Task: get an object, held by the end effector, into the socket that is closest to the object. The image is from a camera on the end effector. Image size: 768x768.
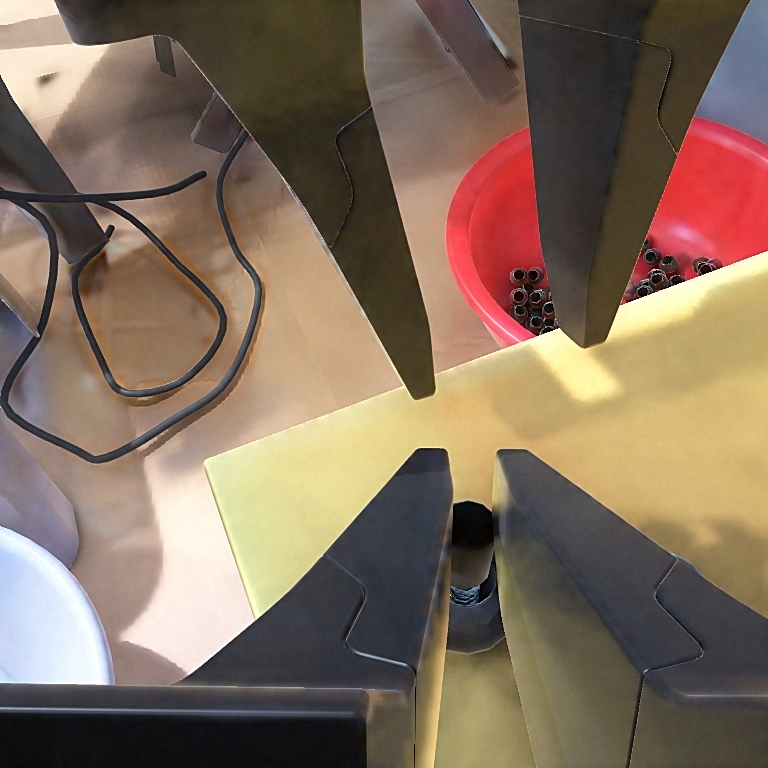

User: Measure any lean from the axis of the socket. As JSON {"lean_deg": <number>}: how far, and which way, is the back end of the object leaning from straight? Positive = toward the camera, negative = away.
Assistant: {"lean_deg": -2}
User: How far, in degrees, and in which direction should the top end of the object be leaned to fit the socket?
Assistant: 2° to the left
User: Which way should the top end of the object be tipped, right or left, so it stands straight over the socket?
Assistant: It should be tipped left.
